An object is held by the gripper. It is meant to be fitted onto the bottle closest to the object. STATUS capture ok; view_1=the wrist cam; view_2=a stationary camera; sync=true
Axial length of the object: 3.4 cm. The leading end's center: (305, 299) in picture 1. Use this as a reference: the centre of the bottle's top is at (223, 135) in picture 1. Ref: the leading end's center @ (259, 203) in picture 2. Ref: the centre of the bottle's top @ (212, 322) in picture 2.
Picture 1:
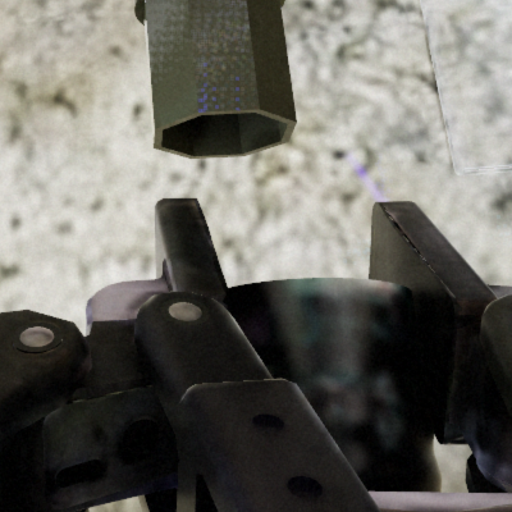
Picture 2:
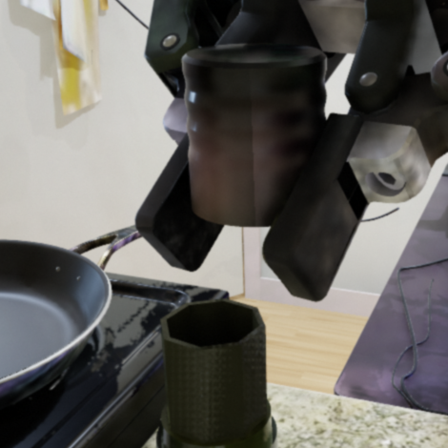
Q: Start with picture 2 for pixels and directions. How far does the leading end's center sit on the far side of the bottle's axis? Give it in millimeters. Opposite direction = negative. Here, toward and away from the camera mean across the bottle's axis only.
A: 1.1

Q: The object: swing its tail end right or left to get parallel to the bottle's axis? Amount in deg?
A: Right, 1°

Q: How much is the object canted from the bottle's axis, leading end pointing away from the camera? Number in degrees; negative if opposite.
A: -1

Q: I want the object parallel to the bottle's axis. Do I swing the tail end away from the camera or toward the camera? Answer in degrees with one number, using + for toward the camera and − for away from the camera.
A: 1
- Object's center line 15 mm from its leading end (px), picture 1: (317, 402)
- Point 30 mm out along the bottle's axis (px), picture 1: (241, 311)
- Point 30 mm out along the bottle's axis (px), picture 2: (207, 205)
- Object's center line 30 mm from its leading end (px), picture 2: (255, 72)
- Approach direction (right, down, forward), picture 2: [-0.02, 0.93, 0.37]
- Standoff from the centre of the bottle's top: 29.8 mm
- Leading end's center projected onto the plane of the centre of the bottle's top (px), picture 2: (261, 318)
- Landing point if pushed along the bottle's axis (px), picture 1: (281, 117)
